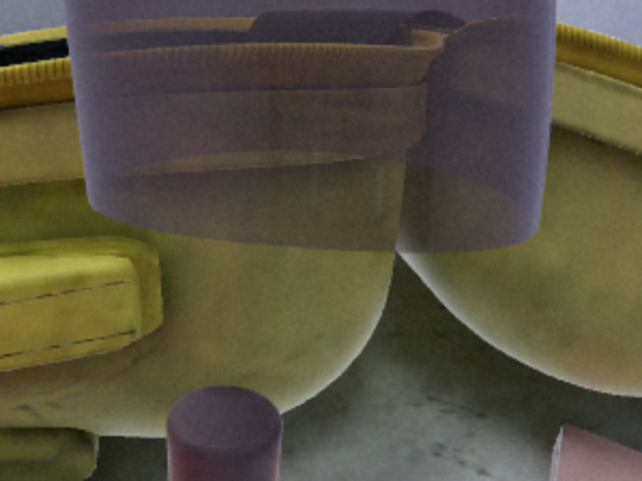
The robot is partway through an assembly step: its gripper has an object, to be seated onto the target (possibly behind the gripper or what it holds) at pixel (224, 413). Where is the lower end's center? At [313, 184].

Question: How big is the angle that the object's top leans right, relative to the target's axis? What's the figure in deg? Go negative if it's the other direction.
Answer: -1

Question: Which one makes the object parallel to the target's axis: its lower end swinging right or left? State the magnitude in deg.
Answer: Left, 1°

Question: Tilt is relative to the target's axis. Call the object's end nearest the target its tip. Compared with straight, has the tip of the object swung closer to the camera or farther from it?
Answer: closer
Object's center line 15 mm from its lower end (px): [311, 53]
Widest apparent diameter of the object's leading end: 450 px
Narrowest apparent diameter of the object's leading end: 97 px
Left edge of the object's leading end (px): [94, 187]
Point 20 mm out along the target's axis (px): [224, 276]
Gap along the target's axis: 31.2 mm
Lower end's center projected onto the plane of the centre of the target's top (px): [299, 409]
